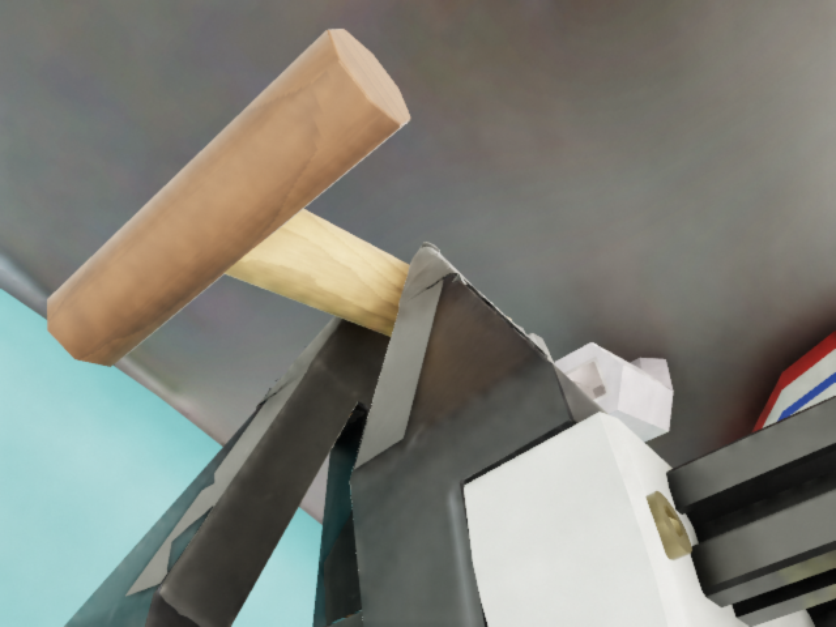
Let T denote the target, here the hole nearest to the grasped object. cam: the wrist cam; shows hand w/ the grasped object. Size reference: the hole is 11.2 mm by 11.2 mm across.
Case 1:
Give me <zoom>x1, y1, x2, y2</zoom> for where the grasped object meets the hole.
<zoom>490, 280, 670, 460</zoom>
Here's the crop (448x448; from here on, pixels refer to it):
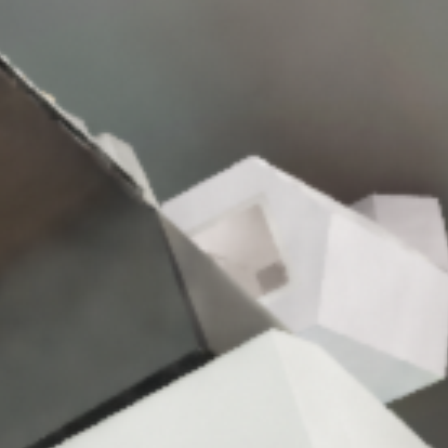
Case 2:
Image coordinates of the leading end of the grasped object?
x=124, y=213
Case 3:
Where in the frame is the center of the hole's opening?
x=236, y=261
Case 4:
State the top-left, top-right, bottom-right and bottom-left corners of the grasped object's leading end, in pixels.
x=78, y=198, x=142, y=161, x=172, y=228, x=106, y=265
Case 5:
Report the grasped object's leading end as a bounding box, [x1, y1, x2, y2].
[78, 161, 172, 265]
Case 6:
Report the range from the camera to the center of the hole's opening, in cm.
21.6 cm
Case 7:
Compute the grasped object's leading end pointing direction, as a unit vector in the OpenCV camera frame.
[0.58, 0.26, 0.77]
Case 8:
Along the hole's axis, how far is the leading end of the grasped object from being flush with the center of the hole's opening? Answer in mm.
33 mm
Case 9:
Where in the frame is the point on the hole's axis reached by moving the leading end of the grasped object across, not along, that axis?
x=96, y=198
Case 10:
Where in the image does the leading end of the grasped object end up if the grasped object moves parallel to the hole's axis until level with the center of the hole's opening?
x=263, y=274
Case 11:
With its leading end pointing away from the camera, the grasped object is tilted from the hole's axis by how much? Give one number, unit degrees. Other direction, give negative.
5
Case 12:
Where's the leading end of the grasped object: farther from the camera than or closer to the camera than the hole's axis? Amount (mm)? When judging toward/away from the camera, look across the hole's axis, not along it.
closer, 4 mm
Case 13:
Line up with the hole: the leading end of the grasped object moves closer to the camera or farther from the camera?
farther
